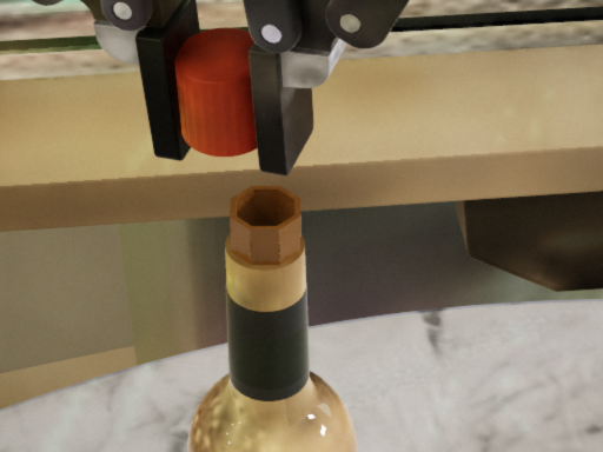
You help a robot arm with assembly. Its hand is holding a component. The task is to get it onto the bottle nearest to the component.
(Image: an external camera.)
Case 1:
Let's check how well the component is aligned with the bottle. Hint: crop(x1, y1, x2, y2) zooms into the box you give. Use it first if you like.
crop(90, 20, 380, 310)
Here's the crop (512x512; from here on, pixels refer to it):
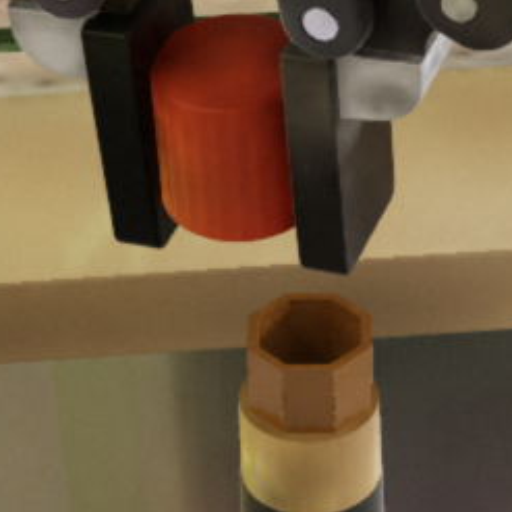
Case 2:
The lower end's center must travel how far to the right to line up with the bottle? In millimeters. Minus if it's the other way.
8.4
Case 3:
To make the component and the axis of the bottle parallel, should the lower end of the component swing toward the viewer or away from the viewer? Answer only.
Toward
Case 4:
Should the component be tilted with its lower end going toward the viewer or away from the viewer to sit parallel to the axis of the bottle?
Toward
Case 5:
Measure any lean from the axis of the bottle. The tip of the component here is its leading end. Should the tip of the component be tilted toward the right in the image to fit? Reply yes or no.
no
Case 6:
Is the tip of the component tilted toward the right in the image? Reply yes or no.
yes
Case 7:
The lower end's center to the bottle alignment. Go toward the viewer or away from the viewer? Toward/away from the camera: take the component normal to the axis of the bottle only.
Toward
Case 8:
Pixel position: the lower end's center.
(242, 188)
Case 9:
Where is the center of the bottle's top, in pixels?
(308, 330)
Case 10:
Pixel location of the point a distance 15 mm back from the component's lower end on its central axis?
(232, 103)
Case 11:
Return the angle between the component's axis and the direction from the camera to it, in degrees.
51
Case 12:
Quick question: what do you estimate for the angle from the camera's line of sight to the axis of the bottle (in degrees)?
51
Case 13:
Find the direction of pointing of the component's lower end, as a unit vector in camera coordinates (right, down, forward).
[0.06, 0.73, 0.69]
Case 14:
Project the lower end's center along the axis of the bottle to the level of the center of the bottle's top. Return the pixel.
(248, 302)
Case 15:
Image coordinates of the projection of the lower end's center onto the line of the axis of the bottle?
(304, 216)
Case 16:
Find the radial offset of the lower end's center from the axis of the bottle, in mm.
11.0
